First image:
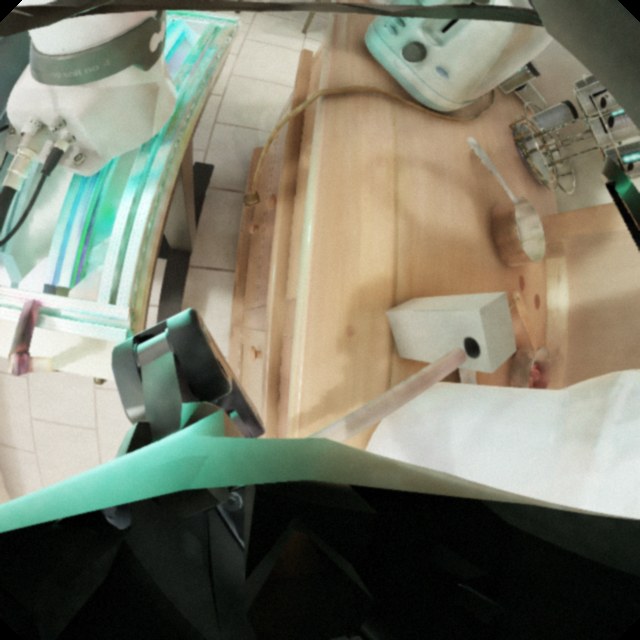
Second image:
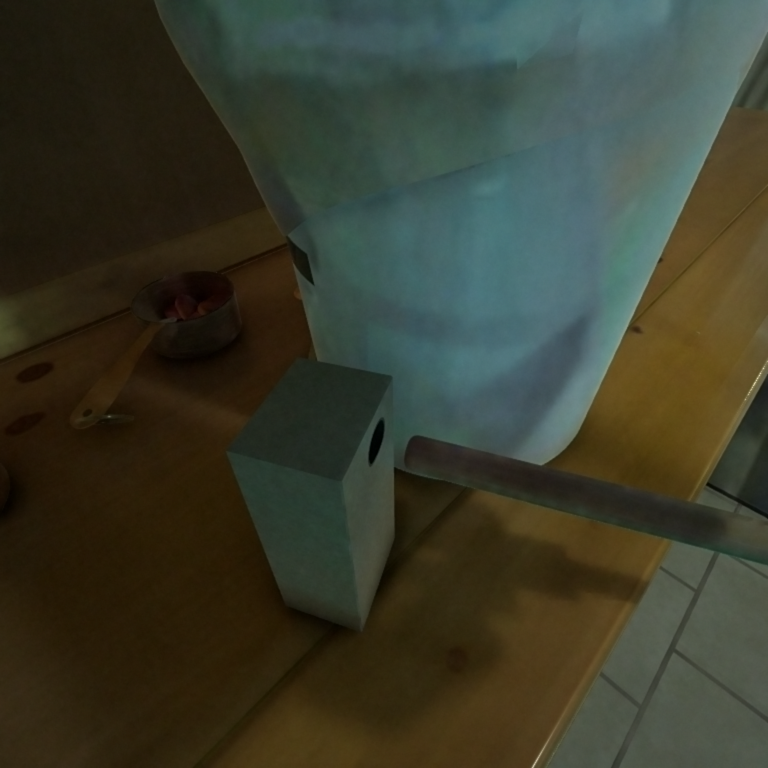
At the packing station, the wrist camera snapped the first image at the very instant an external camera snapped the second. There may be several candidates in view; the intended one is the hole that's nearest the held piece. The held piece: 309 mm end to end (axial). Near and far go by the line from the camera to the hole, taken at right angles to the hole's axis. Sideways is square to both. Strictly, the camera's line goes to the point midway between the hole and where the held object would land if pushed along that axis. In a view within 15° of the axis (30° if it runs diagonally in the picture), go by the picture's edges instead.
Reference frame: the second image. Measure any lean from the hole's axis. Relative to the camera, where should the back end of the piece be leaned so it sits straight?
Toward the camera
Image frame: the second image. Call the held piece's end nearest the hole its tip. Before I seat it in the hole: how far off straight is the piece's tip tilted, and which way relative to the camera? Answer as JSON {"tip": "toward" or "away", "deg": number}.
{"tip": "toward", "deg": 5.7}
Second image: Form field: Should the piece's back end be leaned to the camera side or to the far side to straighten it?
The back end should be leaned 5.7° to the camera side.
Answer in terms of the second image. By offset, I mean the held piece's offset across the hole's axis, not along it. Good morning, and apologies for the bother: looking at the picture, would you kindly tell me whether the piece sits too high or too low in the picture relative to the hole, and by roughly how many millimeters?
Too low, by 1 mm
